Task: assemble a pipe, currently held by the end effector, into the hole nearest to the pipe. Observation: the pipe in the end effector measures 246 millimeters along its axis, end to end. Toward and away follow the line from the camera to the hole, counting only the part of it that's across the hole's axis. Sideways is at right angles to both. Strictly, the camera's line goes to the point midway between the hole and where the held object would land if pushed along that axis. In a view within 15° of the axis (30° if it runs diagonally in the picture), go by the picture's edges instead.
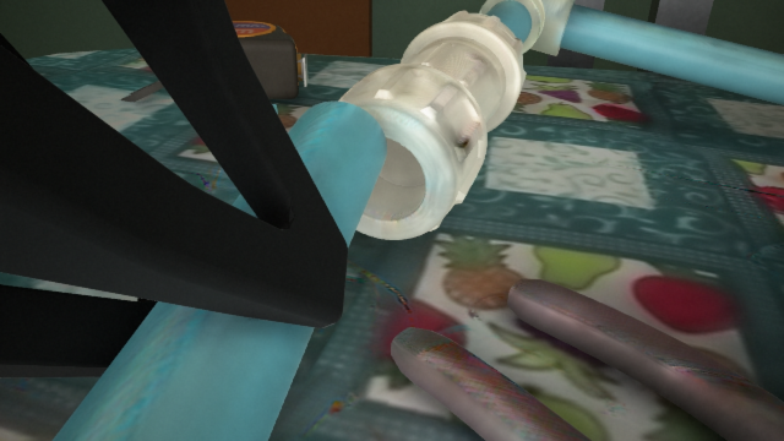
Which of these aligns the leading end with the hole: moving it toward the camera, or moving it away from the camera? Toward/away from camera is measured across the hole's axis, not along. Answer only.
Away
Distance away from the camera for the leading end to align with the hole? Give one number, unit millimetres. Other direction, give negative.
3.2
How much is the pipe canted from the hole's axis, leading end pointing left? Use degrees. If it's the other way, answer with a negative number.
8
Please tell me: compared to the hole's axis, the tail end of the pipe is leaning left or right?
Right
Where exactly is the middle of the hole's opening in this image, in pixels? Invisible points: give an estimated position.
(378, 180)
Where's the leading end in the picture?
(341, 143)
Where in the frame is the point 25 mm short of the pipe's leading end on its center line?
(306, 202)
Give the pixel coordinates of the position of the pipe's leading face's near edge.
(368, 110)
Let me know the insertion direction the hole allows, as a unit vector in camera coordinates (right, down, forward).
[0.34, -0.49, 0.80]
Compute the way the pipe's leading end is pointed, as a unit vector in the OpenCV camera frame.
[0.19, -0.55, 0.81]
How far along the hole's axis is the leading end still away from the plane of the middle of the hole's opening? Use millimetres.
4.2 mm
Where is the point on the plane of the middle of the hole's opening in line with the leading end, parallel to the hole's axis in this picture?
(348, 136)
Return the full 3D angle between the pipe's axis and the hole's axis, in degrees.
9
